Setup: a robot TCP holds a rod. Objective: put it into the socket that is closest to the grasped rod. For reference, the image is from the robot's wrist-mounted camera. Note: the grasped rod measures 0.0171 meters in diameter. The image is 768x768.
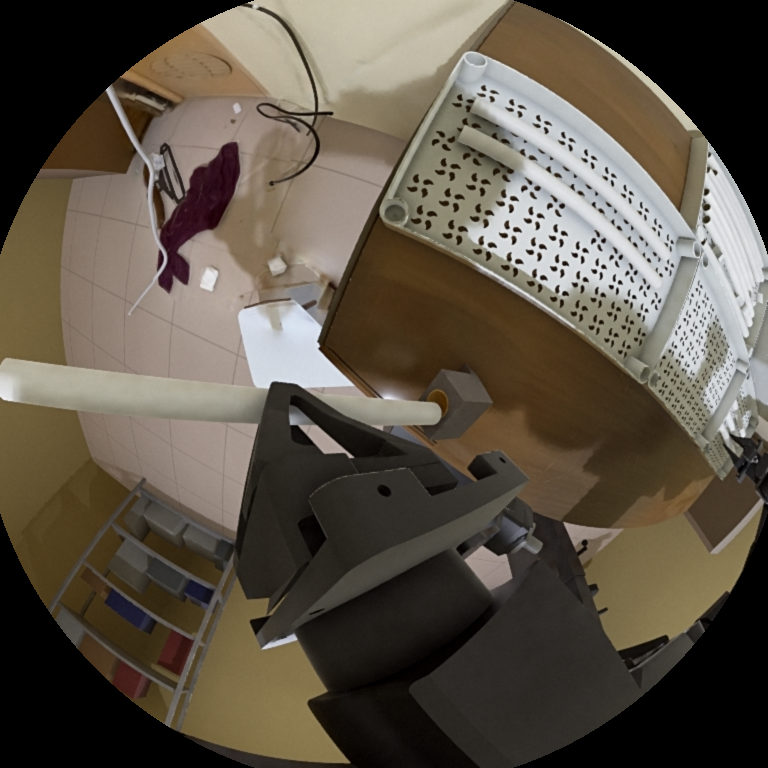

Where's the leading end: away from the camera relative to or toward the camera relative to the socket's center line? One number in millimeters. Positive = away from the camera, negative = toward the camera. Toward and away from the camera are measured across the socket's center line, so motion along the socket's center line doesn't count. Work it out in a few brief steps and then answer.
Leading end at (432, 413), socket at (436, 404)
Gap along the axis ≈ 4.9 mm
Pushed straight in, it lands at (436, 413)
Its miss has a component of 0.2 px toward the camera
Scale that way ≈ 0.92 px/mm
Offset = 0.2 / 0.92 = 0.2 mm
Final answer: -0.2
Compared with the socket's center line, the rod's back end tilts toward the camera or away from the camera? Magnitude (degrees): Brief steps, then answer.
Leading end at (432, 413)
50 mm back along its center line: (385, 412)
If it were straight, that would be at (379, 412)
The difference has a component of 5.8 px toward the camera
At about 0.89 px/mm, that's 5.8 / 0.89 = 6.5 mm
Its back end leans asin(6.5 / 50) = 7° that way, so its leading end points away from the camera
Final answer: toward, 7 degrees
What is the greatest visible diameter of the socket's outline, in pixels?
28 px
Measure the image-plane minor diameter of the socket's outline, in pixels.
20 px
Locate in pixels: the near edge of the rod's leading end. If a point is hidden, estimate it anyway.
(441, 413)
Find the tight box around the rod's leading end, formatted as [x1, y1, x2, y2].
[423, 402, 441, 424]
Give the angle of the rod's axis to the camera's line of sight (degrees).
37 degrees
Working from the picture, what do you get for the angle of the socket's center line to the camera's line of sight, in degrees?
43 degrees
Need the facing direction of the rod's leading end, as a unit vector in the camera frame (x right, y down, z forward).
[0.73, 0.09, 0.68]
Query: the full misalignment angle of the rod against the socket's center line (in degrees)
7 degrees
